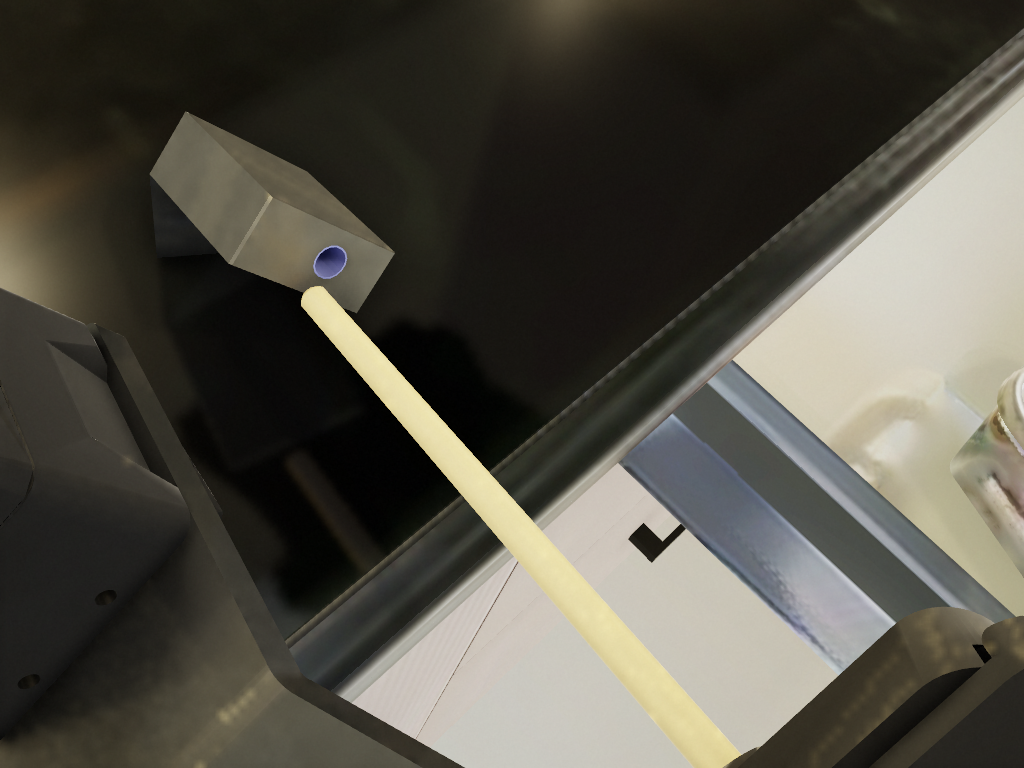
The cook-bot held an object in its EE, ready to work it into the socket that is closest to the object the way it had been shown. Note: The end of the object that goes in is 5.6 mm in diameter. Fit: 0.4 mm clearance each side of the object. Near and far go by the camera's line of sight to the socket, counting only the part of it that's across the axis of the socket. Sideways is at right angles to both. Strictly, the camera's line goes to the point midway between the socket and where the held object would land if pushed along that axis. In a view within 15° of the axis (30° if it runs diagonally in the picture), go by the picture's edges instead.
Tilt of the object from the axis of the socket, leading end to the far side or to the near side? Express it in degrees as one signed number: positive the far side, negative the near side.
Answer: -18
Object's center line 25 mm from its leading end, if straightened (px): (377,364)
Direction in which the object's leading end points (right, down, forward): [-0.64, -0.69, 0.34]
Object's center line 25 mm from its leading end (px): (390,386)
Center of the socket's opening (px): (330,262)
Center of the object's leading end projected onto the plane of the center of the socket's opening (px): (302,286)
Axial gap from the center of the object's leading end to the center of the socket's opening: 2.8 mm
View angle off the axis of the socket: 41°
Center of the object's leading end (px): (309,293)
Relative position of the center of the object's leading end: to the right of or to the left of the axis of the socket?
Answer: Left
